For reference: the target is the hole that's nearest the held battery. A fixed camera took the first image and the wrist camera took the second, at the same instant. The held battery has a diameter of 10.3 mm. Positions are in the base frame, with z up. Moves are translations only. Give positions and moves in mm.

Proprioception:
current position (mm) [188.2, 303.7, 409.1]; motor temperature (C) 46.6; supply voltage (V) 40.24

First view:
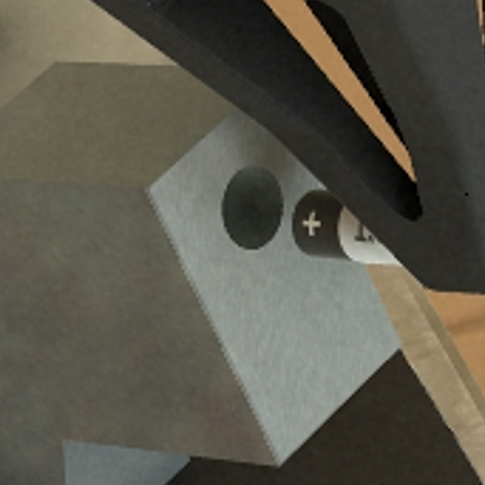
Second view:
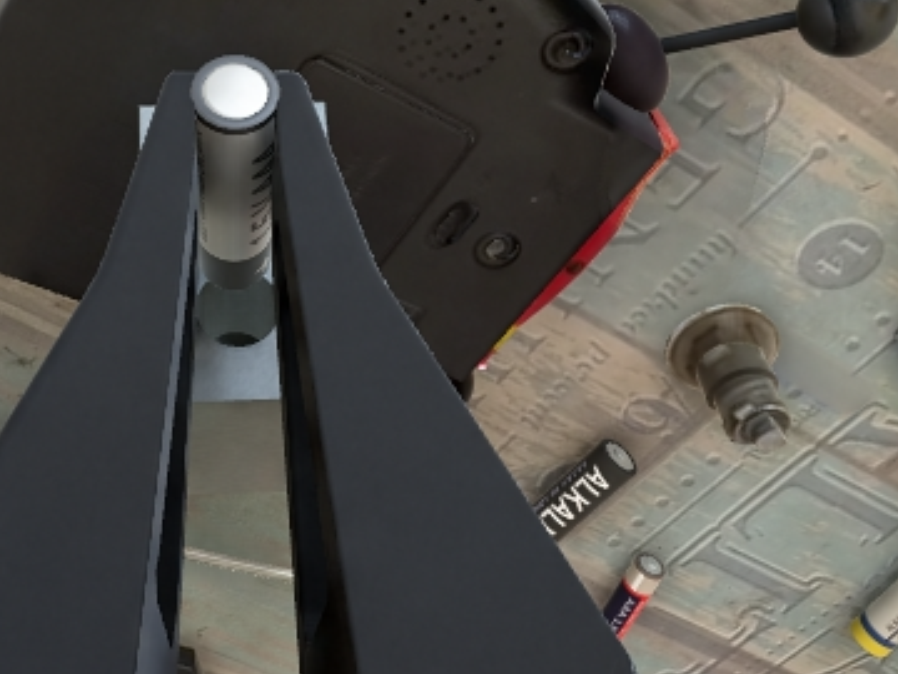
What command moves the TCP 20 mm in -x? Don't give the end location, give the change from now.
[-20.0, 0.0, 0.0]
